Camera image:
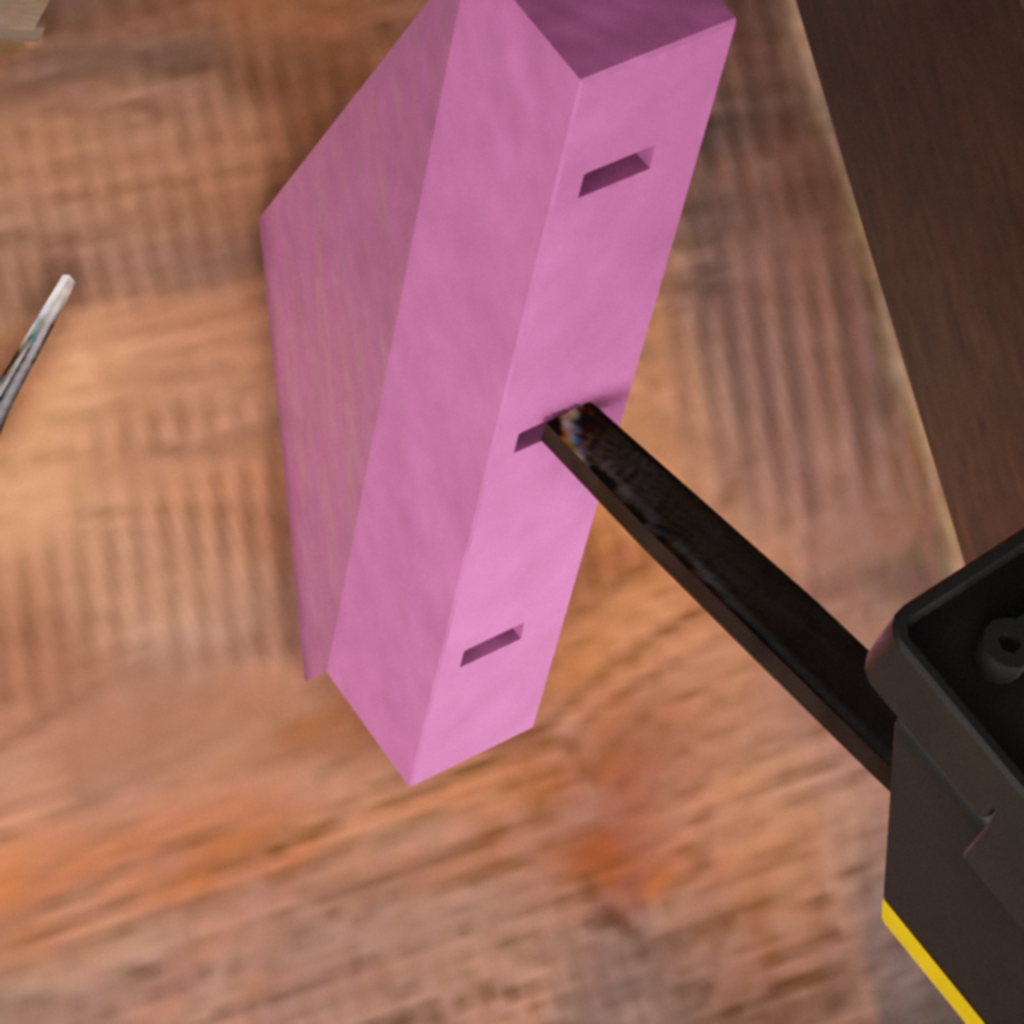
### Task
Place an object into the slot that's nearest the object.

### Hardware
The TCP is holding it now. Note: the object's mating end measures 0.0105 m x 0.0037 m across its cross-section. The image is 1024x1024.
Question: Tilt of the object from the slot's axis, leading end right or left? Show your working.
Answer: Leading end at [565, 420]
50 mm back along its center line: [806, 653]
If it were straight, that would be at [768, 680]
The difference has a component of 46.5 px right
At about 7.31 px/mm, that's 46.5 / 7.31 = 6.4 mm
Its tail end leans asin(6.4 / 50) = 7° that way, so its leading end points left
So: left
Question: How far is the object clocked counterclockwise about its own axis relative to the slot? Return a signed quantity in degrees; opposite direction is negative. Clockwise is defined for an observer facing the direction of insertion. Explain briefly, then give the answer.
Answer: Across its leading end, its midline runs from [542, 431] to [587, 408]
Matched to the slot, that would run from [542, 434] to [588, 405]
So it's rolled about 8° clockwise
So: -8
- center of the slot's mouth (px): [549, 428]
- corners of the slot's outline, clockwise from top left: [518, 433], [585, 403], [579, 424], [513, 453]
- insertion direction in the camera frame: [-0.55, -0.72, 0.42]
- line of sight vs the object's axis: 67°
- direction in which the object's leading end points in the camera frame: [-0.66, -0.65, 0.38]
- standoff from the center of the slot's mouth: 0.8 mm
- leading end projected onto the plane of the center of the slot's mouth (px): [562, 416]
